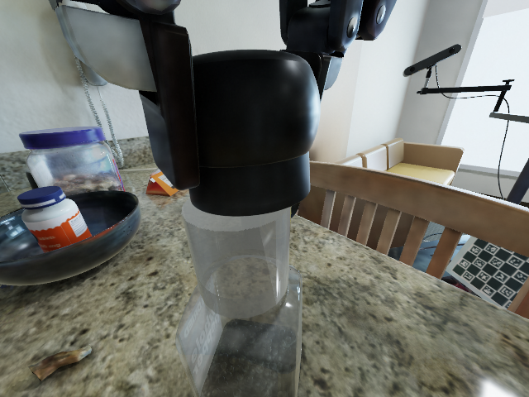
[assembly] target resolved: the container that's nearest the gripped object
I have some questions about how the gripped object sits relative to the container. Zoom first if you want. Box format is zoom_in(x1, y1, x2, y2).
zoom_in(70, 0, 370, 300)
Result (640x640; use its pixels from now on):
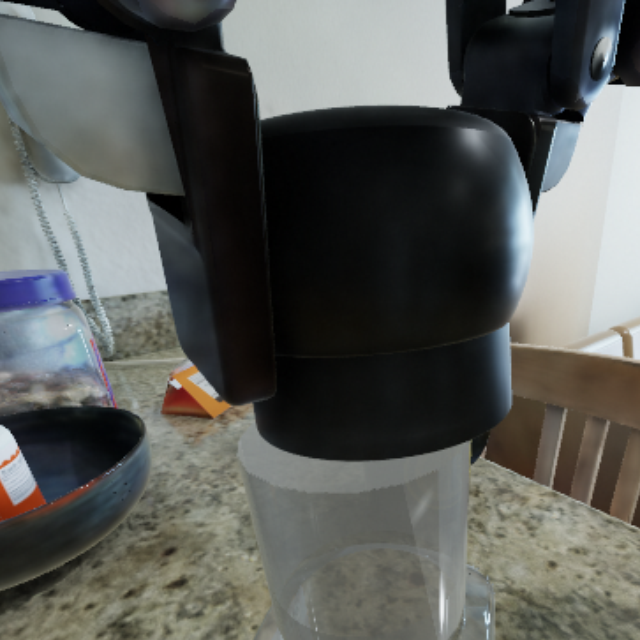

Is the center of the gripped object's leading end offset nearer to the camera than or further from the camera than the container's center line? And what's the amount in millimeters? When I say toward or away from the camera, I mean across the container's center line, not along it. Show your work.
Lower end at (385, 403), container at (356, 428)
Gap along the axis ≈ 2.8 mm
Pushed straight on, it lands at (386, 416)
Its miss has a component of 9.6 px further from the camera
Scale that way ≈ 2.21 px/mm
Offset = 9.6 / 2.21 = 4.3 mm
Answer: Further, 4.3 mm

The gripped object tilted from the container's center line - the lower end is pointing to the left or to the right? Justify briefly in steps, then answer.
Lower end at (385, 403)
30 mm back along its center line: (368, 234)
If it were straight, that would be at (374, 234)
The difference has a component of 6.4 px to the left
At about 6.08 px/mm, that's 6.4 / 6.08 = 1.1 mm
Its top leans asin(1.1 / 30) = 2° that way, so its lower end points to the right
Answer: Right

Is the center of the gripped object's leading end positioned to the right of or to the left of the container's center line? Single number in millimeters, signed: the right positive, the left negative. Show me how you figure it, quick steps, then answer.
Lower end at (385, 403), container at (356, 428)
Gap along the axis ≈ 2.8 mm
Pushed straight on, it lands at (386, 416)
Its miss has a component of 30.9 px to the right
Scale that way ≈ 5.26 px/mm
Offset = 30.9 / 5.26 = 5.9 mm
Answer: +5.9

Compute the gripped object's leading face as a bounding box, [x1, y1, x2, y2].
[257, 368, 511, 463]

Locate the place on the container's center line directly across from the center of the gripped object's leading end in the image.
(354, 414)
